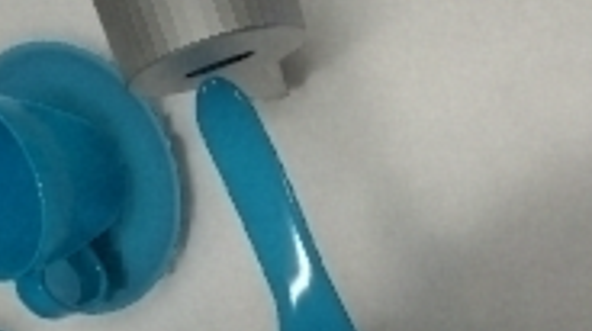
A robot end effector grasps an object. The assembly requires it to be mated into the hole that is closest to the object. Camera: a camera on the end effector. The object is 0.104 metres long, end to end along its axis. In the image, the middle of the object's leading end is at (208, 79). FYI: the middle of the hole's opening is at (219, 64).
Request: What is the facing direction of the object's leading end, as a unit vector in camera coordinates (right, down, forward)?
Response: [-0.40, -0.91, -0.11]
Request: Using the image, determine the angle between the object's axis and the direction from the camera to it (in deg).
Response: 73°
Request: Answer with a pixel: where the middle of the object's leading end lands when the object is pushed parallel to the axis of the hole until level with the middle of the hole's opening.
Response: (205, 69)
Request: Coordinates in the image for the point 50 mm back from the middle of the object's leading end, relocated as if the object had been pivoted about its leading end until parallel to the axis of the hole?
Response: (292, 318)
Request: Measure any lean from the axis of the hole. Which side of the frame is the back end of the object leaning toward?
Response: Right
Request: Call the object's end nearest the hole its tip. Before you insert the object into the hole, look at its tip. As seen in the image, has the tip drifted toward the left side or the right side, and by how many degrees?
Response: The left side, 5 degrees
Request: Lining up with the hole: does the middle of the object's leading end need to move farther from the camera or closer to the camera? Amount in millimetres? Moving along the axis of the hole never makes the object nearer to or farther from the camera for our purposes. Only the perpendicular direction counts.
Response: Can't tell exactly from this view: somewhere between 8.0 mm closer and 4.0 mm farther. I'd look again from closer, or from another side.
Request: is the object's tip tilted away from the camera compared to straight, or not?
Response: yes
